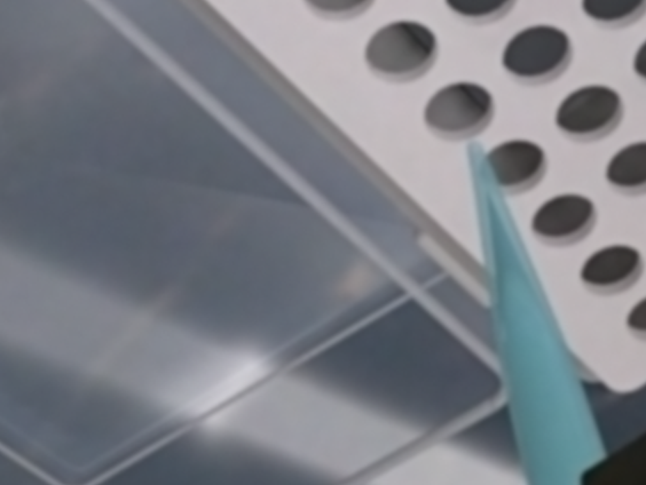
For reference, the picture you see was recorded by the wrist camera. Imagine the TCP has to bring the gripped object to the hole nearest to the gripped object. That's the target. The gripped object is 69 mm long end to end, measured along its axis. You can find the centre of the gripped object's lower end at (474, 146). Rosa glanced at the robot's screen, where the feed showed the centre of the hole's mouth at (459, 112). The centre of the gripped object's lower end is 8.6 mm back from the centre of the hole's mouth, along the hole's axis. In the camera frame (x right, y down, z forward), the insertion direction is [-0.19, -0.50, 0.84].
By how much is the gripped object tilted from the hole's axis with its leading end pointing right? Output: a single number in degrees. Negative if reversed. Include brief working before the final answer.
Leading end at (474, 146)
30 mm back along its center line: (533, 351)
If it were straight, that would be at (542, 350)
The difference has a component of 8.9 px left
At about 11.53 px/mm, that's 8.9 / 11.53 = 0.8 mm
Its tail end leans asin(0.8 / 30) = 2° that way, so its leading end points right
Answer: 2
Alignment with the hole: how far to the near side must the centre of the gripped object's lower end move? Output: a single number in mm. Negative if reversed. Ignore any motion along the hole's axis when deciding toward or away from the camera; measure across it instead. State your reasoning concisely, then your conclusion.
Leading end at (474, 146), hole at (459, 112)
Gap along the axis ≈ 8.6 mm
Pushed straight in, it lands at (458, 99)
Its miss has a component of 13.4 px to the near side
Scale that way ≈ 7.44 px/mm
Offset = 13.4 / 7.44 = 1.8 mm
Answer: -1.8
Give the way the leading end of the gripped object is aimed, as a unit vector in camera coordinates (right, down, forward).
[-0.16, -0.51, 0.85]
